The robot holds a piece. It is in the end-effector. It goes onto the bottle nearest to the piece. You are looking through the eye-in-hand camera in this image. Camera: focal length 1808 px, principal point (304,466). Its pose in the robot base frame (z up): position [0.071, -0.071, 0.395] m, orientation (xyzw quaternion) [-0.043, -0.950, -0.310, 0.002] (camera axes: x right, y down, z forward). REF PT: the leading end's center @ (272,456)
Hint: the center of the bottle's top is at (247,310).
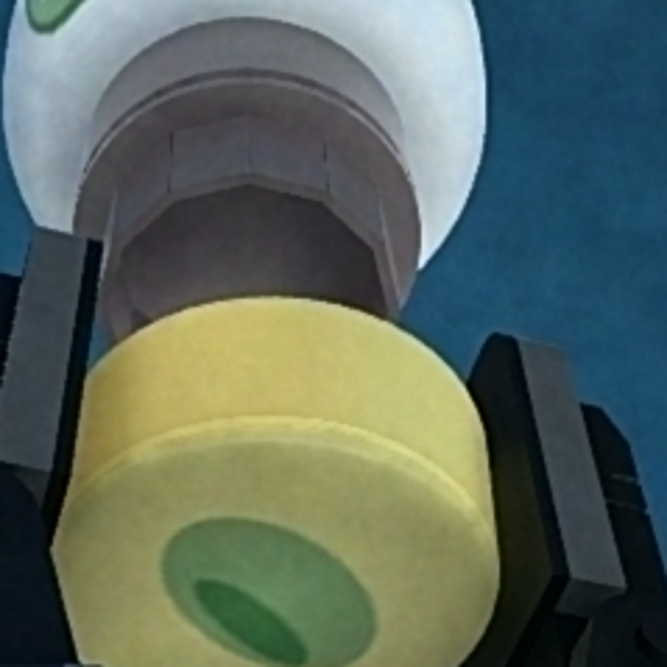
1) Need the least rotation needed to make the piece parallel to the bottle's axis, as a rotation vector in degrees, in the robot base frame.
[8, -2, 0]
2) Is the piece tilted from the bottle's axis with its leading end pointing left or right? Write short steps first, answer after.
Leading end at (272,456)
10 mm back along its center line: (271,532)
If it were straight, that would be at (274,521)
The difference has a component of 3.3 px left
At about 11.08 px/mm, that's 3.3 / 11.08 = 0.3 mm
Its back end leans asin(0.3 / 10) = 2° that way, so its leading end points right
So: Right
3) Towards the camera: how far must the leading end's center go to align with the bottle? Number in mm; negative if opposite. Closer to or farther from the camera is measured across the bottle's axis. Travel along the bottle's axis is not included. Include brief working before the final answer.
Leading end at (272,456), bottle at (247,310)
Gap along the axis ≈ 36.7 mm
Pushed straight on, it lands at (267,263)
Its miss has a component of 46.9 px closer to the camera
Scale that way ≈ 7.74 px/mm
Offset = 46.9 / 7.74 = 6.1 mm
So: -6.1
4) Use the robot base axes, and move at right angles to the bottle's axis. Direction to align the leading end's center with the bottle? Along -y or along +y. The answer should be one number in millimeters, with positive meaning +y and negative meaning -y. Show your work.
Move right ≈ -2.3 mm, along [-1.00, 0.08, 0.00]
Move farther from the camera ≈ 6.1 mm, along [0.08, 1.00, 0.00]
y: -2.3 × 0.08 + 6.1 × 1.0 = 5.9 mm
So: +5.9
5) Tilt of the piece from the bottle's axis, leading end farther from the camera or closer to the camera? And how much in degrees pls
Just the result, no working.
8° closer
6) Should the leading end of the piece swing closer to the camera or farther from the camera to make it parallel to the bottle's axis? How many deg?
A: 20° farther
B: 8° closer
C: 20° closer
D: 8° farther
D
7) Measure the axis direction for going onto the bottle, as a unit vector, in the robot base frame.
[0.00, 0.00, -1.00]
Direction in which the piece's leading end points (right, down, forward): [0.00, -0.69, 0.72]
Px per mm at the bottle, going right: 8.9
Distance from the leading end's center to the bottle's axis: 6.5 mm
